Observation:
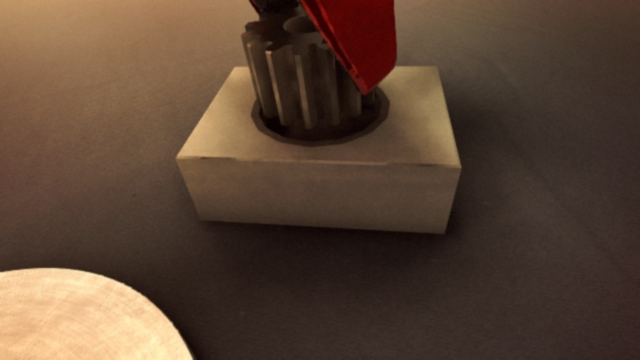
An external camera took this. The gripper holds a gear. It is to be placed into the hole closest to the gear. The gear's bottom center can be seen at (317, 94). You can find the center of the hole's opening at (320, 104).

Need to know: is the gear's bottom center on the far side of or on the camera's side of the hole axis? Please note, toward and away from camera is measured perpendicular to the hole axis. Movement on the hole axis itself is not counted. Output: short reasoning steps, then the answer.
Bottom at (317, 94), hole at (320, 104)
Gap along the axis ≈ 3.4 mm
Pushed straight in, it lands at (317, 102)
Its miss has a component of 2.7 px away from the camera
Scale that way ≈ 1.42 px/mm
Offset = 2.7 / 1.42 = 1.9 mm
Answer: far side
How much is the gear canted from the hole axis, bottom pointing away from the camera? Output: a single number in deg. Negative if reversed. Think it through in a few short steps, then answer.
If it were straight, the gear would be seen about 61° from end-on
It's seen about 60° from end-on
Its upper end leans 61 - 60 = 1° towards the camera, so its bottom points away from the camera
Answer: 1
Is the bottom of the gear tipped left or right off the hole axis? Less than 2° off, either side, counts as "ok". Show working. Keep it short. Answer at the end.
Bottom at (317, 94)
20 mm back along its center line: (310, 39)
If it were straight, that would be at (313, 38)
The difference has a component of 2.8 px left
At about 3.1 px/mm, that's 2.8 / 3.1 = 0.9 mm
Its upper end leans asin(0.9 / 20) = 3° that way, so its bottom points right
Answer: right
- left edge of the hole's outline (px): (258, 109)
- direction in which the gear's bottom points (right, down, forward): [0.10, 0.72, 0.69]
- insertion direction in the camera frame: [0.06, 0.74, 0.67]
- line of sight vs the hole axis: 59°
